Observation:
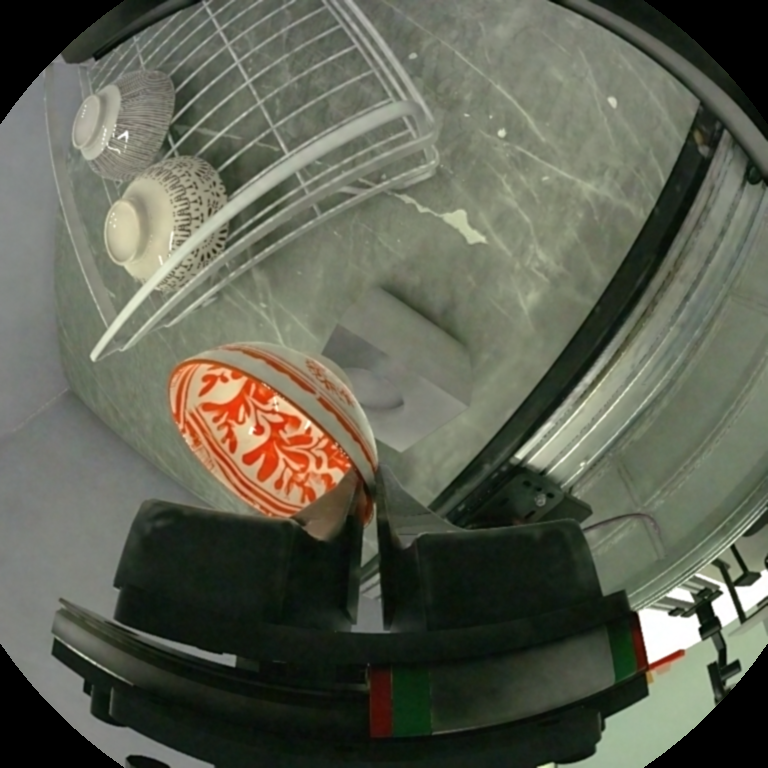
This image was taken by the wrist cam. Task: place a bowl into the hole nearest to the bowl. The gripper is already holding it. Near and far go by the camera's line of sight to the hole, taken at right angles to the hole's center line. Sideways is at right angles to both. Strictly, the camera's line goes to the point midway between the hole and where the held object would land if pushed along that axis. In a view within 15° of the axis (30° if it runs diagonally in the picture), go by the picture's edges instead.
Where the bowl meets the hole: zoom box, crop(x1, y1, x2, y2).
crop(220, 250, 500, 530)
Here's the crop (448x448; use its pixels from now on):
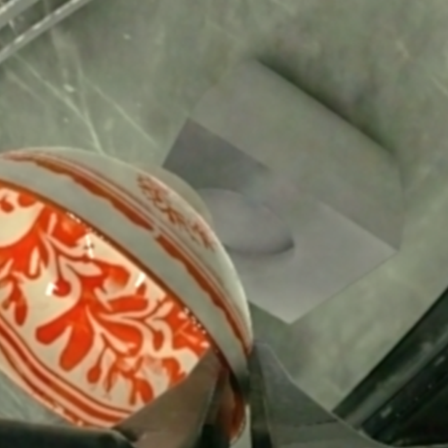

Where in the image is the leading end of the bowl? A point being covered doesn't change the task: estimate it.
(156, 217)

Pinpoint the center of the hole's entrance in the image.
(232, 236)

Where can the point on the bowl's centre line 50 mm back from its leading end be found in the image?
(82, 312)

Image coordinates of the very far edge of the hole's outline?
(213, 264)

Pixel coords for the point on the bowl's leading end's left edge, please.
(103, 183)

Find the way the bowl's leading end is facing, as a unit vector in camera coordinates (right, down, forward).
[0.32, -0.57, 0.75]

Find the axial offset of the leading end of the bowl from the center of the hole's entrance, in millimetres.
20.0 mm

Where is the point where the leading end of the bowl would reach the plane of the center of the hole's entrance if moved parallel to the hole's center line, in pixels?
(179, 181)

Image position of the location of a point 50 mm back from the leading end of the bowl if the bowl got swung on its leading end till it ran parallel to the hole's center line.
(89, 329)

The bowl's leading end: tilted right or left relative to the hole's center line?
right

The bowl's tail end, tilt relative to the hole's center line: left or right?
left

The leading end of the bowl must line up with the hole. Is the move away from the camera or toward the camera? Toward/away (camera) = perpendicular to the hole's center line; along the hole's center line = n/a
away

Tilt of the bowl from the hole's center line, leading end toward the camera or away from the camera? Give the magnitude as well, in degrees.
away, 9°
